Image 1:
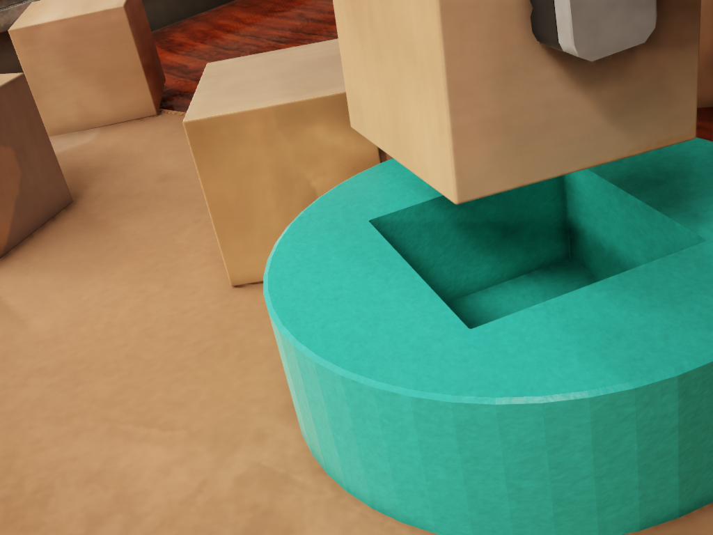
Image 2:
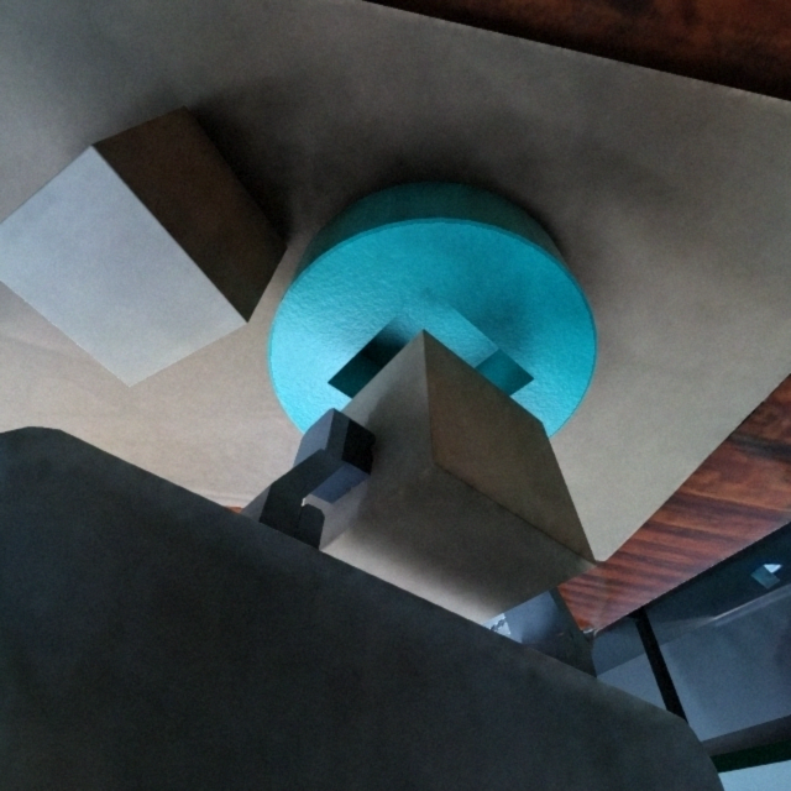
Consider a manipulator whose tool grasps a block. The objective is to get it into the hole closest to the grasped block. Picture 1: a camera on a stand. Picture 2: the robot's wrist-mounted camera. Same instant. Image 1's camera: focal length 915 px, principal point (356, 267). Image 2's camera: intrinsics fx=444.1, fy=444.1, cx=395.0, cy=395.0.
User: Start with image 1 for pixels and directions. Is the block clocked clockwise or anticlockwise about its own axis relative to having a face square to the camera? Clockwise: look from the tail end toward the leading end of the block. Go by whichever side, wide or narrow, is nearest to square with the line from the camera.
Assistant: Anticlockwise

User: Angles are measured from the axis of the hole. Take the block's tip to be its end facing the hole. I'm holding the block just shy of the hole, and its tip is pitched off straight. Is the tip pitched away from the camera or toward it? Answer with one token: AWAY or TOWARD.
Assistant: TOWARD

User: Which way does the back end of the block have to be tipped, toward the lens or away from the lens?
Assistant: Toward the lens

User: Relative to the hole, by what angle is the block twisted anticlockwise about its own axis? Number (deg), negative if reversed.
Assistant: +1

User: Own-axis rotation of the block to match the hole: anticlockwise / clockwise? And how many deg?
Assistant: Clockwise, 1°

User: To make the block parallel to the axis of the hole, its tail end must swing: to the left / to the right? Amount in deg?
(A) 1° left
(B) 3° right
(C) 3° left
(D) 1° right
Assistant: C

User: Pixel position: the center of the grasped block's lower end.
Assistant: (509, 133)

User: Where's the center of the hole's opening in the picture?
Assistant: (523, 229)

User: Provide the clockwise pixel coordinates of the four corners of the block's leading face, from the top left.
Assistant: (350, 127), (548, 79), (697, 139), (455, 206)

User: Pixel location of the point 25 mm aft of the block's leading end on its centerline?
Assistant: (504, 27)

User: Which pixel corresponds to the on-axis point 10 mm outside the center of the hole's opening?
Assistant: (519, 194)

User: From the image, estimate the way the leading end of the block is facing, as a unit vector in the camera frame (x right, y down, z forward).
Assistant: [0.12, 0.88, 0.45]

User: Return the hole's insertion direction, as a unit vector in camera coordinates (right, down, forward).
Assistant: [0.18, 0.85, 0.50]

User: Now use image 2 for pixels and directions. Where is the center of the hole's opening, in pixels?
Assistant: (429, 380)

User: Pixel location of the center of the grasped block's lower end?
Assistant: (429, 426)

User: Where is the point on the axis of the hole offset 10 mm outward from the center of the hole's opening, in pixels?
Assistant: (430, 396)

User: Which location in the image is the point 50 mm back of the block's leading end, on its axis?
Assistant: (440, 542)

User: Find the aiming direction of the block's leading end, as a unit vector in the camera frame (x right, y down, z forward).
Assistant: [0.00, -0.60, 0.80]

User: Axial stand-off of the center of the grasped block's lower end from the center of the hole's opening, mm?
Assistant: 26 mm

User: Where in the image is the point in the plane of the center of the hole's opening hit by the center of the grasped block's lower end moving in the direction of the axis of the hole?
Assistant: (427, 381)

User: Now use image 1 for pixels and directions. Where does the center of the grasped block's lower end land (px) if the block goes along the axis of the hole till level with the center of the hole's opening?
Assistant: (519, 230)
